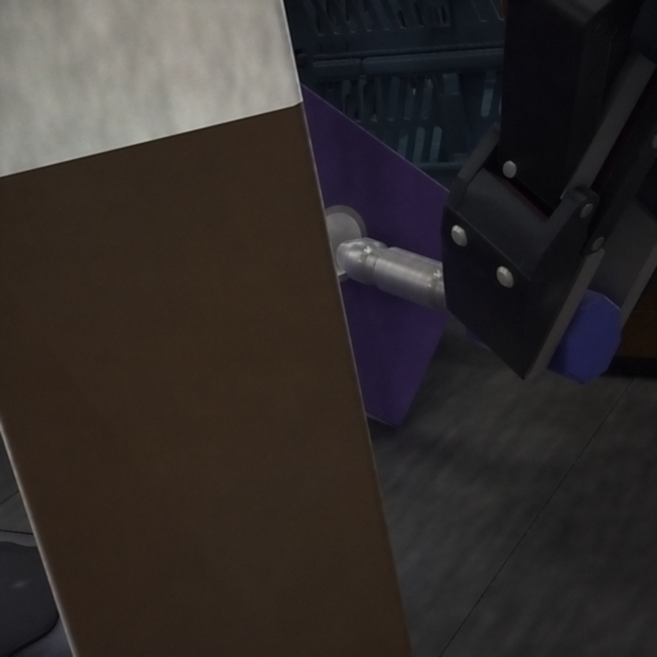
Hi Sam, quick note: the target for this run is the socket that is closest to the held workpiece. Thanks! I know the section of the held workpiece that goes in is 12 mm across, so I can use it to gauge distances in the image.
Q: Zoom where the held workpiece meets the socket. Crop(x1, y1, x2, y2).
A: crop(280, 160, 460, 340)
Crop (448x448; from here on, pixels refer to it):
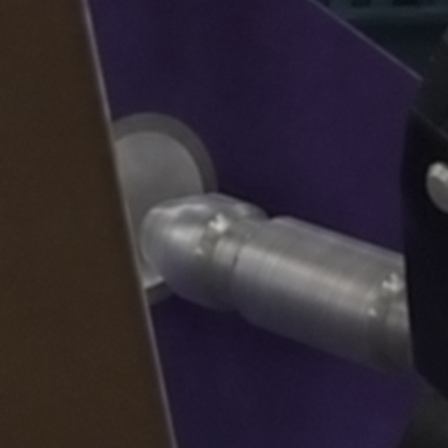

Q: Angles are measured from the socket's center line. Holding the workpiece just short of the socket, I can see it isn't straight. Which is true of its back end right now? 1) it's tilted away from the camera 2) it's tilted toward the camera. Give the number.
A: 1

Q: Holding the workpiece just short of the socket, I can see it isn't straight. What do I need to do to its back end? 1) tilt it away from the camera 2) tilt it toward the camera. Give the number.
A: 2

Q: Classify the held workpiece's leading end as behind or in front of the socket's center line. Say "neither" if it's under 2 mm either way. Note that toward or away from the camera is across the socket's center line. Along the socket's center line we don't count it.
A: neither

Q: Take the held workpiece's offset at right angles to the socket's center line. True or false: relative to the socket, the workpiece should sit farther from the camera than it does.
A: False

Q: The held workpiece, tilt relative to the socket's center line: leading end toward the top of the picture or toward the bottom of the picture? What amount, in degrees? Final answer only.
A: up, 4°

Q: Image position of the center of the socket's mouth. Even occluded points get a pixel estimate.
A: [141, 210]

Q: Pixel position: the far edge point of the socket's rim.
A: [201, 224]

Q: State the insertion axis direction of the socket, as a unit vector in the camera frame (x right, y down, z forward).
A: [-0.60, -0.19, 0.77]

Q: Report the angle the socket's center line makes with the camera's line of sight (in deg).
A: 39°

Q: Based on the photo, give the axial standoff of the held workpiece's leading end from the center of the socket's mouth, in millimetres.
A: 3.4 mm

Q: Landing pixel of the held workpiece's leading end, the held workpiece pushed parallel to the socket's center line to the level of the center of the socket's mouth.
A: [142, 227]
